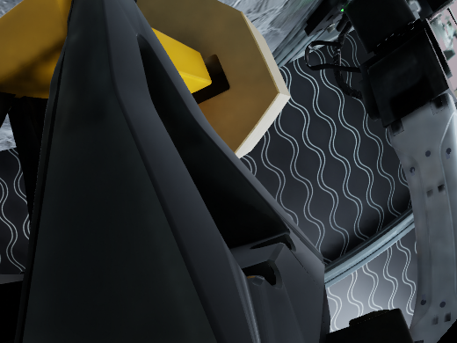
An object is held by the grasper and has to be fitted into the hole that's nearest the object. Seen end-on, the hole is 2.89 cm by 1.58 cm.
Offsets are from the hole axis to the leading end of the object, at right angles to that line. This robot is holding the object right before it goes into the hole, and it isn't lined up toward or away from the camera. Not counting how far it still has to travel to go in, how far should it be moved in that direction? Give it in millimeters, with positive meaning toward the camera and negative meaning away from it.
+6.5 mm

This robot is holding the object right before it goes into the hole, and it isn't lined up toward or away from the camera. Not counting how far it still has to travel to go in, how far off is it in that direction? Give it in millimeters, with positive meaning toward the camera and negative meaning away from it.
-6.5 mm

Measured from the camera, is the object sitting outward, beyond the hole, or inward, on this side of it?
Outward
